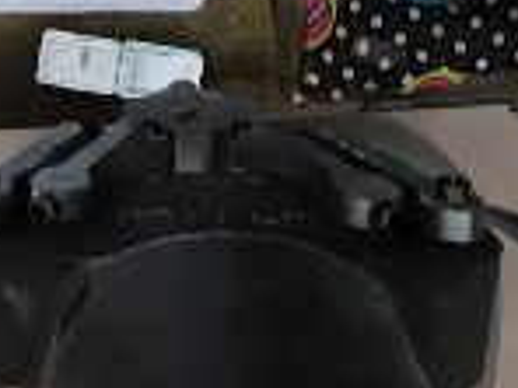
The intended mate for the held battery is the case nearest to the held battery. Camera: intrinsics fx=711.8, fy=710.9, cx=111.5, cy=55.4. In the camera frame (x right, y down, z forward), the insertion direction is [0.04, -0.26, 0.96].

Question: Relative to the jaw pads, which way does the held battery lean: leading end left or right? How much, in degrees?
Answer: Hard to tell from this view: somewhere between 67° left and 18° right. A closer look or another angle would help.

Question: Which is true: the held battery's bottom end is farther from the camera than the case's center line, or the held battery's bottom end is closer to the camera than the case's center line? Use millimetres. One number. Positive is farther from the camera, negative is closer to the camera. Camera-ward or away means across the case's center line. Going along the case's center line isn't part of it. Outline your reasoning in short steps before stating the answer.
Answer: Leading end at (182, 93), case at (159, 77)
Gap along the axis ≈ 11.8 mm
Pushed straight in, it lands at (180, 82)
Its miss has a component of 7.6 px farther from the camera
Scale that way ≈ 2.79 px/mm
Offset = 7.6 / 2.79 = 2.7 mm
Answer: 2.7

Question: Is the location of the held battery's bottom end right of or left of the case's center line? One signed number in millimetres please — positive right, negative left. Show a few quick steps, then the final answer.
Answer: Leading end at (182, 93), case at (159, 77)
Gap along the axis ≈ 11.8 mm
Pushed straight in, it lands at (180, 82)
Its miss has a component of 20.1 px right
Scale that way ≈ 2.94 px/mm
Offset = 20.1 / 2.94 = 6.8 mm
Answer: 6.8
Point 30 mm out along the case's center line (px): (161, 106)
